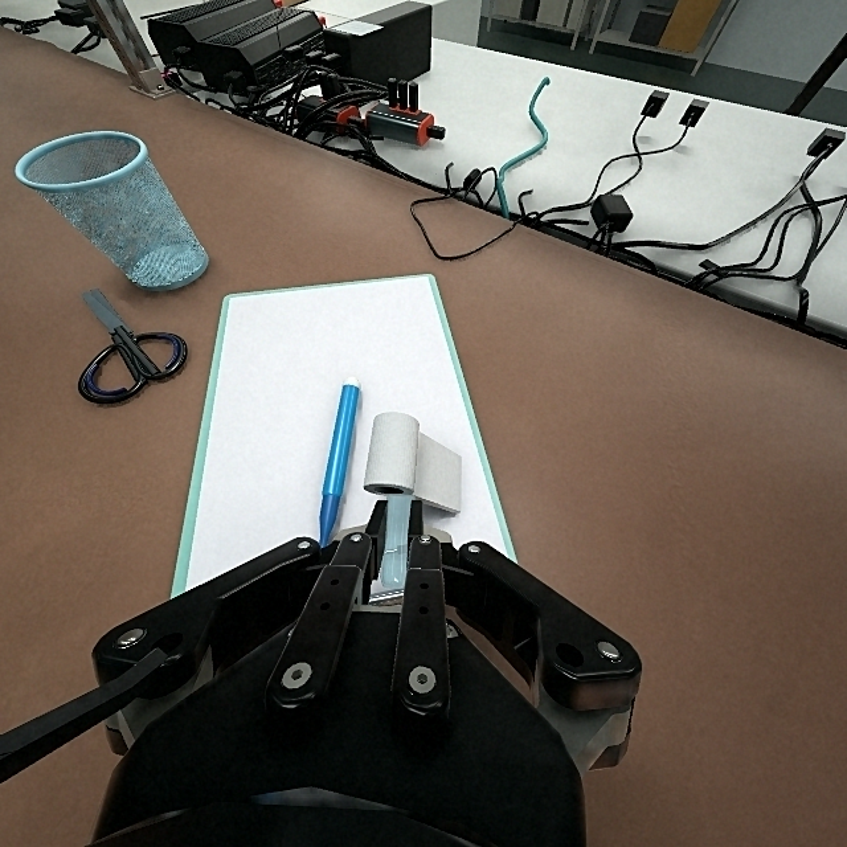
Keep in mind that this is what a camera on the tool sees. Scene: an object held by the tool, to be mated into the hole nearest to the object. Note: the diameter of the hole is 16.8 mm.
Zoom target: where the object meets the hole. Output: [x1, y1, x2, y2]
[300, 460, 480, 640]
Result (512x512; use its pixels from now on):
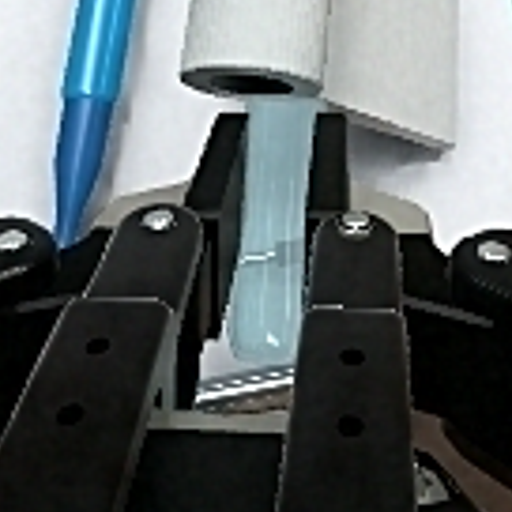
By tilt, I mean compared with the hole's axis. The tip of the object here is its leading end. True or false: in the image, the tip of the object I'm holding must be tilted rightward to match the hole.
True
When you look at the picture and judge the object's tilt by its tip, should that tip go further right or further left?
The tip should go further right.
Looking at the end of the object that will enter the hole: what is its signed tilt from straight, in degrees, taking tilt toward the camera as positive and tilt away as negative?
8.1°
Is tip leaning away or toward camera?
toward
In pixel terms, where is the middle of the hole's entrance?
(251, 85)
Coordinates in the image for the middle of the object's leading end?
(287, 99)
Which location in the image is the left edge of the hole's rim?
(207, 81)
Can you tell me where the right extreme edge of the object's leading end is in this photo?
(326, 101)
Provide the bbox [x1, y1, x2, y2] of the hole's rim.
[208, 74, 293, 96]
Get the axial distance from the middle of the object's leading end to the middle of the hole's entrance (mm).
2.0 mm
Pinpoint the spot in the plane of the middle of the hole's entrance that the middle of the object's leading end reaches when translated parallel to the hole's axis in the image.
(288, 88)
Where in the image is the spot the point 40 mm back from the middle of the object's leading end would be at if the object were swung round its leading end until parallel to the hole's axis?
(264, 328)
